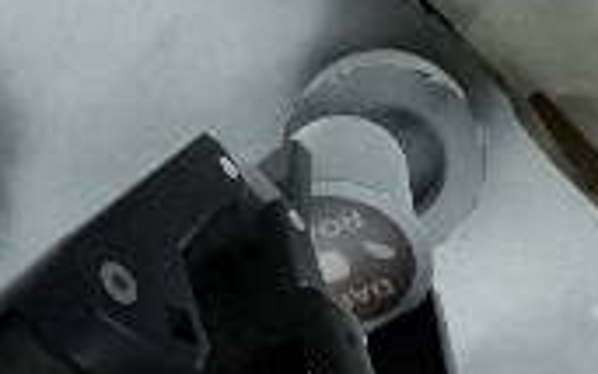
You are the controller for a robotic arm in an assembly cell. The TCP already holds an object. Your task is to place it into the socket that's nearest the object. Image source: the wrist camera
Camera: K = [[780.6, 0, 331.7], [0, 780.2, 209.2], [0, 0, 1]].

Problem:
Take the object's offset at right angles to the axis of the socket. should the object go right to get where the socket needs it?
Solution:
yes

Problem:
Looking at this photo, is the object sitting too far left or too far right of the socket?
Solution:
It's sitting too far left.

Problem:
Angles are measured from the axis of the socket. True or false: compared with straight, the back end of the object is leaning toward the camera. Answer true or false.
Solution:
false

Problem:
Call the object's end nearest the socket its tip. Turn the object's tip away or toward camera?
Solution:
away
